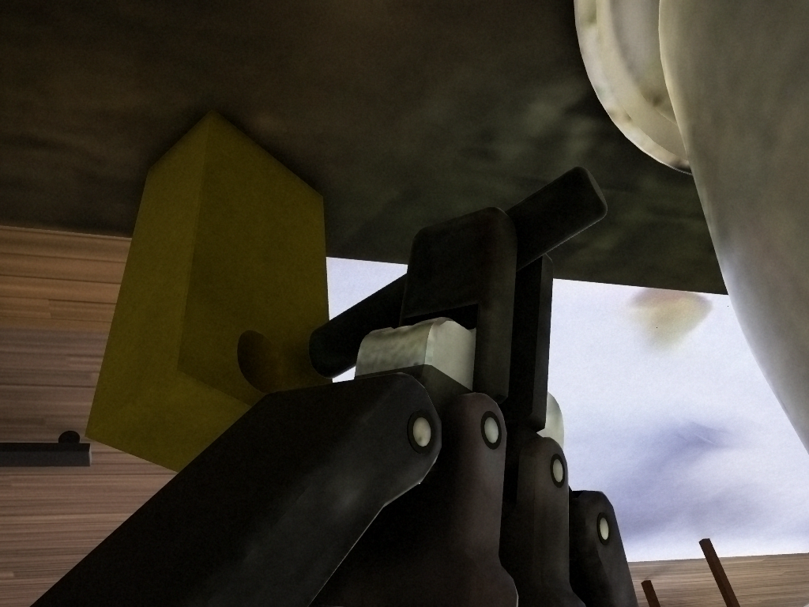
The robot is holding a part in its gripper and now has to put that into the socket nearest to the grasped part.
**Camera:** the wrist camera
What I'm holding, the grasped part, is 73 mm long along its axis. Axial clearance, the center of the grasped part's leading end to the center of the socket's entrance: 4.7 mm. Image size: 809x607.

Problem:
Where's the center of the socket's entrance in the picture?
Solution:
(260, 361)

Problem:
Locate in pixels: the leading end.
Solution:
(319, 356)

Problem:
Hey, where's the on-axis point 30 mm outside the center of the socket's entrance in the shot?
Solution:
(362, 291)

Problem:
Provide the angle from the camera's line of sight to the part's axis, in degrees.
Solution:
56°

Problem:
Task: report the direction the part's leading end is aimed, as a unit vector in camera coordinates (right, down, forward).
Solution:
[-0.77, 0.47, 0.44]

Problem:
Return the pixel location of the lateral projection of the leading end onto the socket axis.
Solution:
(275, 351)

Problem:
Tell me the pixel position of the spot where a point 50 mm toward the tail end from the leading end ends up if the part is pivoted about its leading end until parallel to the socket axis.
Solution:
(495, 240)

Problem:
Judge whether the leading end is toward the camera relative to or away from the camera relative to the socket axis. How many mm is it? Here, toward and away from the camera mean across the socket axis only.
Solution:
away, 13.2 mm

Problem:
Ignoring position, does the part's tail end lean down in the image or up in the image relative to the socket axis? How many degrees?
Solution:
down, 2°

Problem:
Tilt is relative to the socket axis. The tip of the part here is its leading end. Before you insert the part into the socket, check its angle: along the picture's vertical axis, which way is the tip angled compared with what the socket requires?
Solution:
Up

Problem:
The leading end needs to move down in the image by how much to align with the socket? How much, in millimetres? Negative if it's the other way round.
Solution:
-6.5

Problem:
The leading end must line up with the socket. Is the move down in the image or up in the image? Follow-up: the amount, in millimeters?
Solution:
up, 6.5 mm

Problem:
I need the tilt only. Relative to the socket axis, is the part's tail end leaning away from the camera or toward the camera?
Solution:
toward
